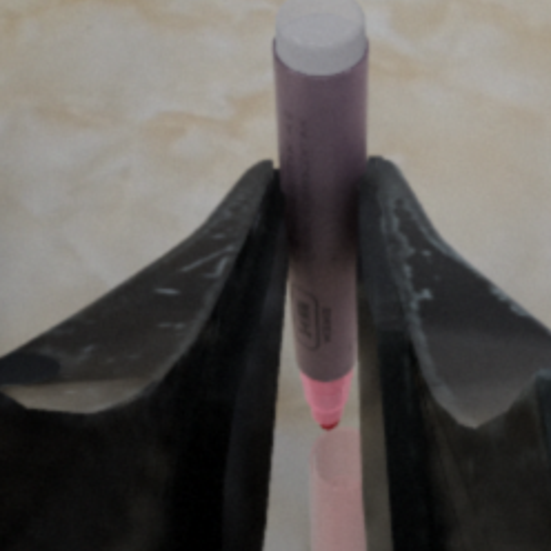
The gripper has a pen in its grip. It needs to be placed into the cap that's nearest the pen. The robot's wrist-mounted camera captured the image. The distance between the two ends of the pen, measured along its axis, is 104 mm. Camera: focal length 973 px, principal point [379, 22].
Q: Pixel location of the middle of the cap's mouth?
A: [342, 457]
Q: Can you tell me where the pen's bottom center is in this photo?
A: [327, 425]
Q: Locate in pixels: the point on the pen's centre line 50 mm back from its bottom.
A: [324, 274]
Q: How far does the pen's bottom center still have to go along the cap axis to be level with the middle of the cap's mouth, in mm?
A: 1.7 mm
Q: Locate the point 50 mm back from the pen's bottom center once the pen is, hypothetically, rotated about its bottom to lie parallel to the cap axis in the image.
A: [325, 272]
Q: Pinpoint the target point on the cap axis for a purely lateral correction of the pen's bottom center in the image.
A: [342, 453]
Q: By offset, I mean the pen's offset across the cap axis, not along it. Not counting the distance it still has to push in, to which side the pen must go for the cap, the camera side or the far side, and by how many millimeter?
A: To the camera side, 5.6 mm.
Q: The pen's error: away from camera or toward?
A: Away from the camera.
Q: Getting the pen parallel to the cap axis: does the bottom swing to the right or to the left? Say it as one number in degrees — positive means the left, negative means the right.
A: 0
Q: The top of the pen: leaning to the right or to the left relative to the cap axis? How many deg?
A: 0 deg
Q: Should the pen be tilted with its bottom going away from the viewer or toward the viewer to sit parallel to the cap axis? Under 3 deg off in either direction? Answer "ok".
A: ok
